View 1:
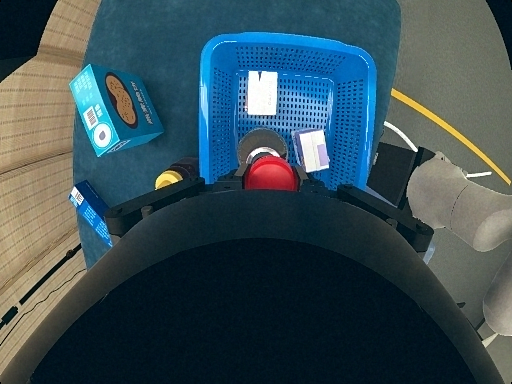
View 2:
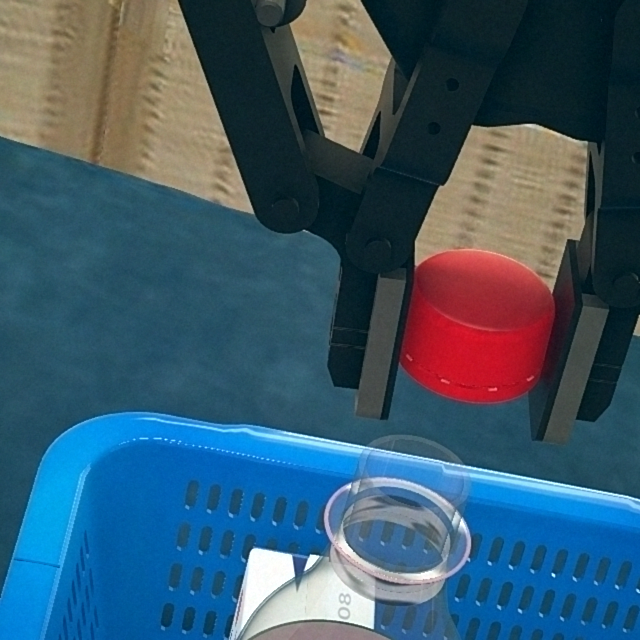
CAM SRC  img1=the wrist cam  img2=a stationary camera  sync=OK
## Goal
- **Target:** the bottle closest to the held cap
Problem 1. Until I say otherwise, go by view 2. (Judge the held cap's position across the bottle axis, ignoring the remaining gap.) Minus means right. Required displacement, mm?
3.1 mm
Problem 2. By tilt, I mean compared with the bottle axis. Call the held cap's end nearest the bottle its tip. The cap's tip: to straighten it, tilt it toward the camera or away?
Toward, by 2°.
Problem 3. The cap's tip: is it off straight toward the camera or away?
Away, by 2°.
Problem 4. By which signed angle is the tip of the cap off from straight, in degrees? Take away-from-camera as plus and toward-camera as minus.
+2°
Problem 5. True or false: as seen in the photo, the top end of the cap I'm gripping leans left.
True
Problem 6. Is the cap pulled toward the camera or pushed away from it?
pushed
